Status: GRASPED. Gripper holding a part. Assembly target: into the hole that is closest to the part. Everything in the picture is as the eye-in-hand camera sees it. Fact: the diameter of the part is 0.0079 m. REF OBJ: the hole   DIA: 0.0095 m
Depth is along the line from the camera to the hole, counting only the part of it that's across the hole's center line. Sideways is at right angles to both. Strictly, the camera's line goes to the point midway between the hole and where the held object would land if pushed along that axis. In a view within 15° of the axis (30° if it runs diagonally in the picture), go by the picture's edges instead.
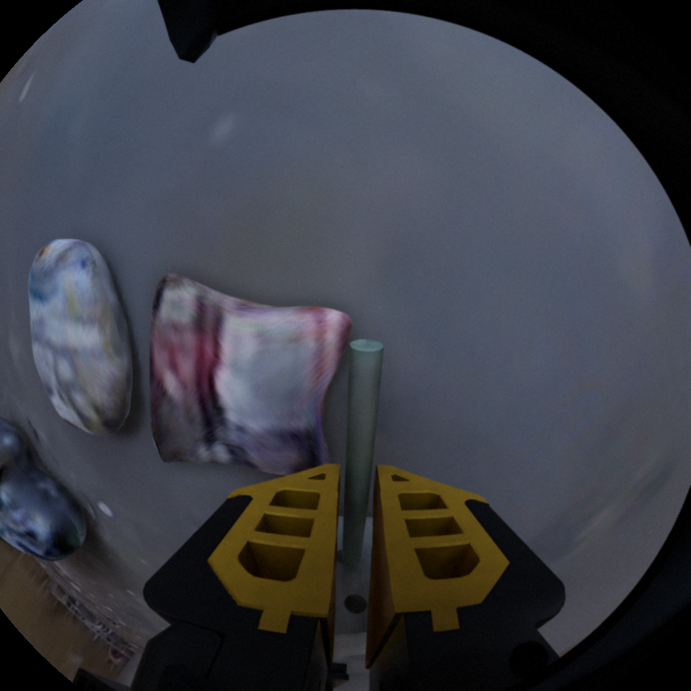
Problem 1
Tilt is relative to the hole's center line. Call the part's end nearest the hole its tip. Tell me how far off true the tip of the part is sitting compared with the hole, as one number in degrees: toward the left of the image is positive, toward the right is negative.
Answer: -10°

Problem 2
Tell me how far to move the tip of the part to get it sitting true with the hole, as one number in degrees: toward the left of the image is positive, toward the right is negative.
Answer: 10°

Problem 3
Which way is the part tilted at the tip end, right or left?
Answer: Right

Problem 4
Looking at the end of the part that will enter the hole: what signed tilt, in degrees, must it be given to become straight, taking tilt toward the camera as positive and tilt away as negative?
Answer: 10°

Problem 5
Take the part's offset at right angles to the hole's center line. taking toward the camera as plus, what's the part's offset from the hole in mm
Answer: +5.6 mm

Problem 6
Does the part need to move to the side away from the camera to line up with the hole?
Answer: Yes

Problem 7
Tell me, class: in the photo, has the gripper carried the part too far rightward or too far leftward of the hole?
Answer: It has carried it too far rightward.

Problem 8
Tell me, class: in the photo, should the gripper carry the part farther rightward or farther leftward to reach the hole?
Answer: It should carry it farther leftward.

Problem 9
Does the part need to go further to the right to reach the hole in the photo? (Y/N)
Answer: N
